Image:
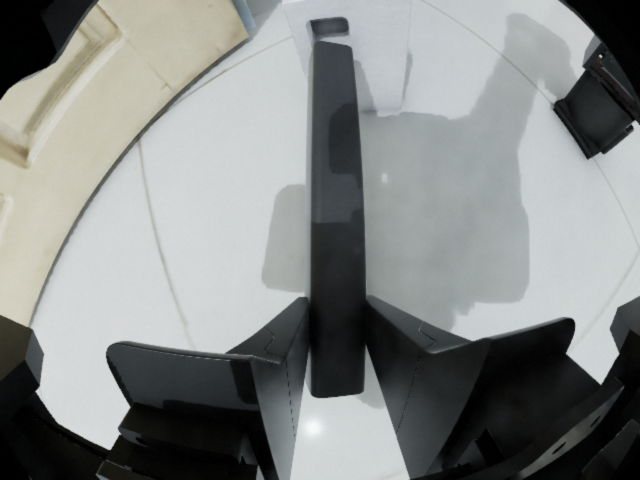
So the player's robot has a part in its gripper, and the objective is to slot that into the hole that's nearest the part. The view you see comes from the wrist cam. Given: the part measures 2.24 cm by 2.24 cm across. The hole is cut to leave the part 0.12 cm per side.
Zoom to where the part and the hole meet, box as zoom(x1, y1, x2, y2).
zoom(190, 0, 420, 230)
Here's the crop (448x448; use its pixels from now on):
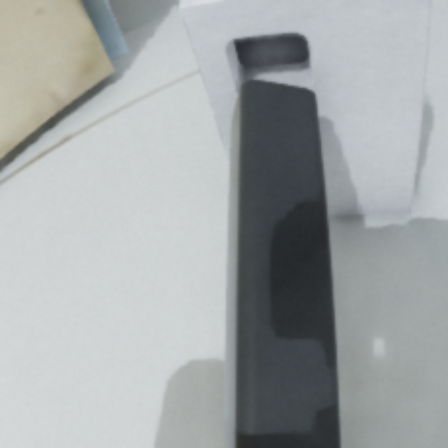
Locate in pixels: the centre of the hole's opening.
(270, 66)
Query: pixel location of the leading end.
(272, 109)
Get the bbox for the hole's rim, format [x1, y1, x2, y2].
[222, 31, 314, 100]
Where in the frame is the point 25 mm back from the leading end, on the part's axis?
(274, 166)
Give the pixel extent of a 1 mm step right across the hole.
3.3
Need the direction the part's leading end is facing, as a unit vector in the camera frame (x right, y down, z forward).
[0.00, -0.99, 0.15]
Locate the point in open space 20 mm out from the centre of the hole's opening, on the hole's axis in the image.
(270, 101)
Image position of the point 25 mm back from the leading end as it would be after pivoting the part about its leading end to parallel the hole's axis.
(272, 162)
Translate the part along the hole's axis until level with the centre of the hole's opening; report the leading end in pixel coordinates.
(272, 82)
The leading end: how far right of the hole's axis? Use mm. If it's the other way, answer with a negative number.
0.6
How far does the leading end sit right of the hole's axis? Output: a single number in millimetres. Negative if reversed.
0.6
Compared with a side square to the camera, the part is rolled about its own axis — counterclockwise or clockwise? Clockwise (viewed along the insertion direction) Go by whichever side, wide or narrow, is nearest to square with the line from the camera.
clockwise
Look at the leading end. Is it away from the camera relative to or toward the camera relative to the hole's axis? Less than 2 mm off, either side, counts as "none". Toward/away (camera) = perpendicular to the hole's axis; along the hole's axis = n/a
away
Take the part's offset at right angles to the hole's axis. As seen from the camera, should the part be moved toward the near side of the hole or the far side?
near
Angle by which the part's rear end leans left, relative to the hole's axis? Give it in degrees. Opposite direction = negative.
-1
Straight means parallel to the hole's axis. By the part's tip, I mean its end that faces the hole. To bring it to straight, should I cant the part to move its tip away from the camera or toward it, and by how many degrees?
Tip away from the camera, 4°
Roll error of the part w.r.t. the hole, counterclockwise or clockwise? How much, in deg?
clockwise, 21°
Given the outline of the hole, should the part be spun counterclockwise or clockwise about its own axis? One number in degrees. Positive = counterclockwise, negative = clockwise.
21
